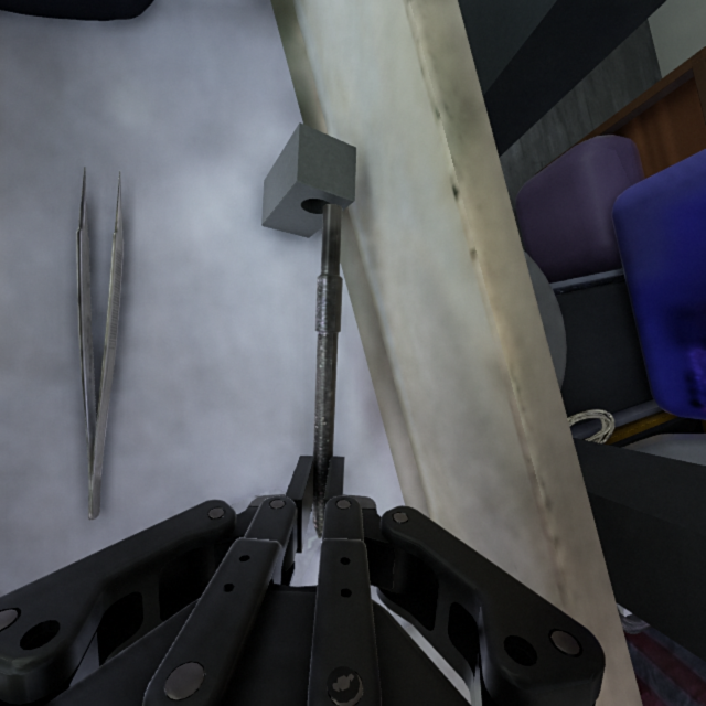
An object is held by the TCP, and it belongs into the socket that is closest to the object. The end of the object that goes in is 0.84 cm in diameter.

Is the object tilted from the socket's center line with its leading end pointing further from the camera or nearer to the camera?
nearer

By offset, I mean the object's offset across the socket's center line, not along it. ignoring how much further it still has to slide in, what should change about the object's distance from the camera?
make it farther

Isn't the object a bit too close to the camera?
Yes

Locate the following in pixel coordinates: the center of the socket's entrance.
(316, 206)

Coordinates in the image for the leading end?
(332, 207)

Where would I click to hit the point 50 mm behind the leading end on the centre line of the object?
(328, 323)

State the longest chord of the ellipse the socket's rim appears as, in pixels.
32 px

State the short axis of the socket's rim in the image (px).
15 px

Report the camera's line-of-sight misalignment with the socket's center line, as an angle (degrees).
63.2 degrees

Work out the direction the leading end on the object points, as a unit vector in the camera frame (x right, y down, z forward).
[0.05, -1.00, -0.08]

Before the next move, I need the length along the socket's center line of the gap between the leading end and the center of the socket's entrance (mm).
2.9 mm
